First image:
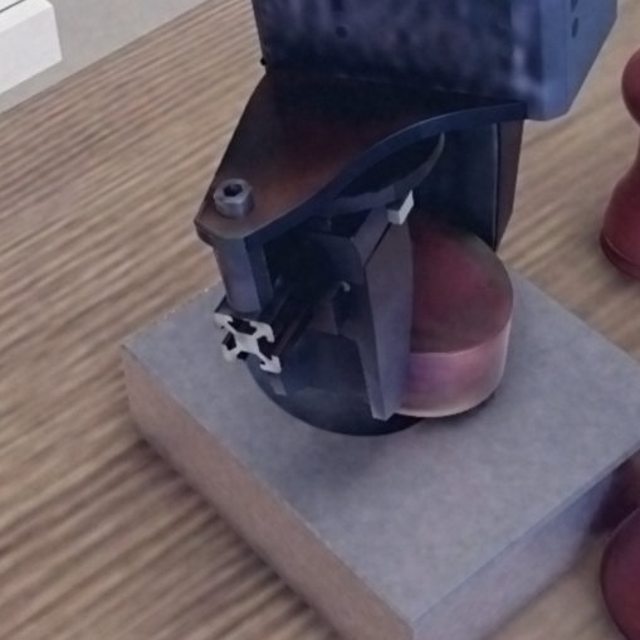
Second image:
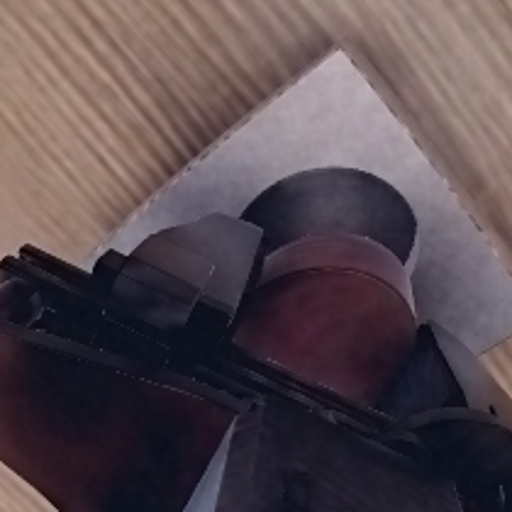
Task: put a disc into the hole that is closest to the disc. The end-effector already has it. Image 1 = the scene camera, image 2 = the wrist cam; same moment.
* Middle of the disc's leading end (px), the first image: (404, 341)
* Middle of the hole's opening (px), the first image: (343, 351)
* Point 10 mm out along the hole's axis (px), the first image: (344, 317)
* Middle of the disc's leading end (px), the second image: (321, 310)
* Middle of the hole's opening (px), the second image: (319, 256)
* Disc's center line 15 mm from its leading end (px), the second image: (316, 346)
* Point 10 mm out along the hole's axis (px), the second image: (315, 276)
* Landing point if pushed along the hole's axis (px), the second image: (321, 307)
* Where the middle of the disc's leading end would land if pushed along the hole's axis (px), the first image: (404, 346)
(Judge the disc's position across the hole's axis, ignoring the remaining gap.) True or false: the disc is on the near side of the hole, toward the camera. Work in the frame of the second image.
False
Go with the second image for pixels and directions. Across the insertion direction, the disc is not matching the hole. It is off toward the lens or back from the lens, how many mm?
Back from the lens, 11.5 mm.
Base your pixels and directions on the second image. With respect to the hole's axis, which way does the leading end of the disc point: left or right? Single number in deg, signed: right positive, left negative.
-1
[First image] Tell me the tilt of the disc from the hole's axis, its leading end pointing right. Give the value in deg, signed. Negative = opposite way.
0
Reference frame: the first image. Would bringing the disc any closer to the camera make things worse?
No
